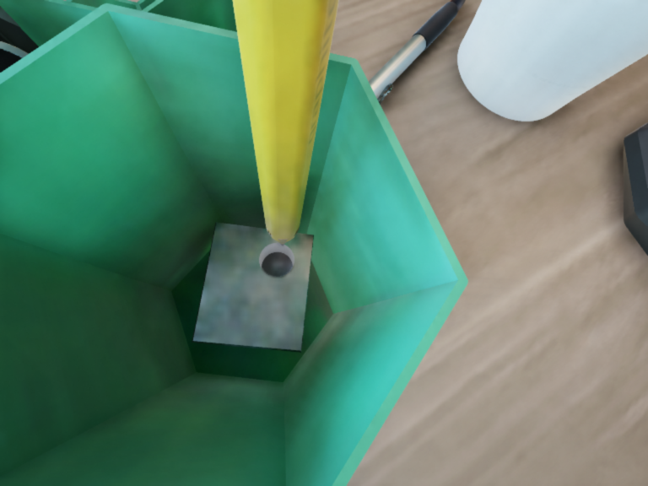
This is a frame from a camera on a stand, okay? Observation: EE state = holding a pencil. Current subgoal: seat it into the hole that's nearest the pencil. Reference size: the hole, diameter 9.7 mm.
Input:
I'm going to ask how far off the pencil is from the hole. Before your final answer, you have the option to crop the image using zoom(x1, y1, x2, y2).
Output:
zoom(220, 210, 320, 310)
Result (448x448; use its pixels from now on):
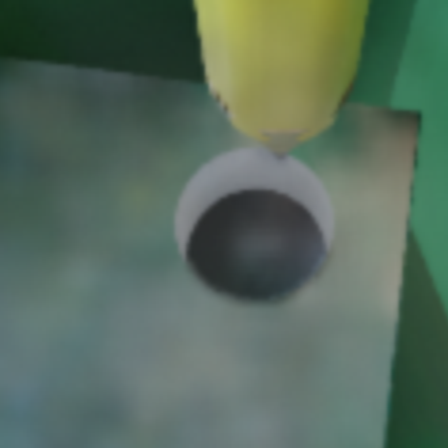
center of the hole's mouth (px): [255, 223]
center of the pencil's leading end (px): [280, 155]
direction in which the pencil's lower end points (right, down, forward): [-0.13, 0.27, 0.95]
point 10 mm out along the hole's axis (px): [253, 186]
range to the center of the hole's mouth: 8.7 cm
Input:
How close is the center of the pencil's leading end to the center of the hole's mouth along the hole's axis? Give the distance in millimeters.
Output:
Unclear from nearly end-on: about 0 to 11 mm. A look from the side would settle it.
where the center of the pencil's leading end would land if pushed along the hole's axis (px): [280, 163]
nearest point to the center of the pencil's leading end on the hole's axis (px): [254, 216]
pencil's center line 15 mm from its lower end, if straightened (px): [282, 82]
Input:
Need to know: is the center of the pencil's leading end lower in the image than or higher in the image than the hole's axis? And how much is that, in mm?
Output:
3.8 mm higher
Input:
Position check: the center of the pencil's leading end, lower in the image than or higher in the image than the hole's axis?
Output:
higher
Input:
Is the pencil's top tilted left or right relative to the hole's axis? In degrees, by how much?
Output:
0°
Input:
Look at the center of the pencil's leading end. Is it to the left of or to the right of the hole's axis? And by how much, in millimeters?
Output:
1.4 mm right
